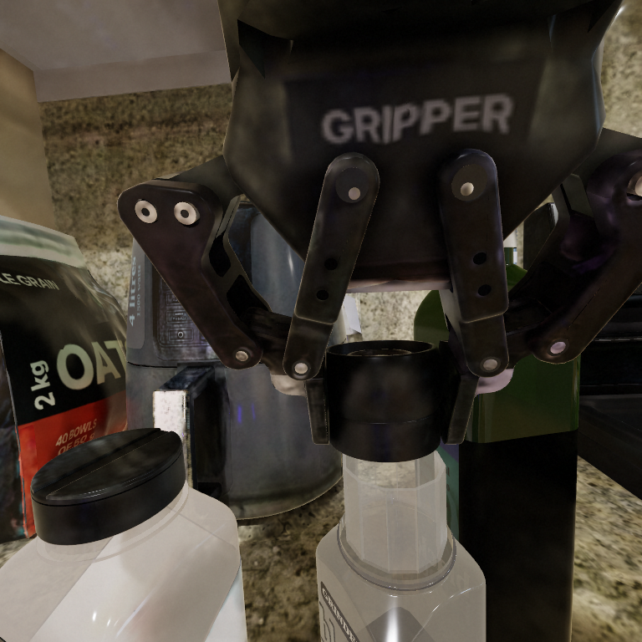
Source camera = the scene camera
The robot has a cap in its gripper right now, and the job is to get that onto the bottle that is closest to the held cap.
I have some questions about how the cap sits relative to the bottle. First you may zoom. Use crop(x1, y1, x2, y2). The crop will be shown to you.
crop(310, 290, 520, 500)
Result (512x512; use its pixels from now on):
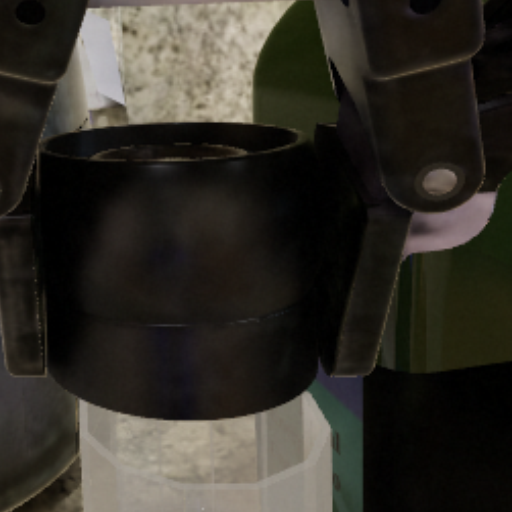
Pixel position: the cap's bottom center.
(177, 355)
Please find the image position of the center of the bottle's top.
(198, 412)
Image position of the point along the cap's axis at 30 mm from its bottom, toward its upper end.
(169, 189)
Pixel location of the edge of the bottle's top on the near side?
(203, 491)
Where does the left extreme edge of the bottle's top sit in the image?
(77, 406)
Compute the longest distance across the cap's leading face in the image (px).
272 px
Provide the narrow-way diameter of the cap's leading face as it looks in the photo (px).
114 px
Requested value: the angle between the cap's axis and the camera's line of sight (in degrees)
67 deg
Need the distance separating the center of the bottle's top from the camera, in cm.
14.4 cm
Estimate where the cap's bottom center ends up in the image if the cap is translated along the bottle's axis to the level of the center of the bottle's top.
(178, 388)
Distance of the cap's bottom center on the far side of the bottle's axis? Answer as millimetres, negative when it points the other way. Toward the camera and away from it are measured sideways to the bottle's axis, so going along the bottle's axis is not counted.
7.9
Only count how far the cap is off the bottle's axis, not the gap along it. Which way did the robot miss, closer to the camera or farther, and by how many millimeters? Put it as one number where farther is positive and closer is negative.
+7.9 mm
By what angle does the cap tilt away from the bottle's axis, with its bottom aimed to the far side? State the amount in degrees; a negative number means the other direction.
-3
